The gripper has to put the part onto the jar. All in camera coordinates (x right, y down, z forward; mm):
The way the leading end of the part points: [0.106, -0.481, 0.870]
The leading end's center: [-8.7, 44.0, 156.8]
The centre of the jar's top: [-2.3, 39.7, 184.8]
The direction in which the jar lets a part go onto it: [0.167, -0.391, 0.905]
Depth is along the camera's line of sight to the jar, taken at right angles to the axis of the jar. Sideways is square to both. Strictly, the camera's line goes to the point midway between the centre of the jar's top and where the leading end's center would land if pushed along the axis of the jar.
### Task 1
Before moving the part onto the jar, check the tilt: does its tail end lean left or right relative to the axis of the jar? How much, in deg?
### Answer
right, 5°
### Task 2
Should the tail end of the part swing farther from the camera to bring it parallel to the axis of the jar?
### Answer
no
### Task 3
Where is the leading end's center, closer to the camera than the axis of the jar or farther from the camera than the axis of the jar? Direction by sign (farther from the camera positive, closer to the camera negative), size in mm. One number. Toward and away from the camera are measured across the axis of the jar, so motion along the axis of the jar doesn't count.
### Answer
-6
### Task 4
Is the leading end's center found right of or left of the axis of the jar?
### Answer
left
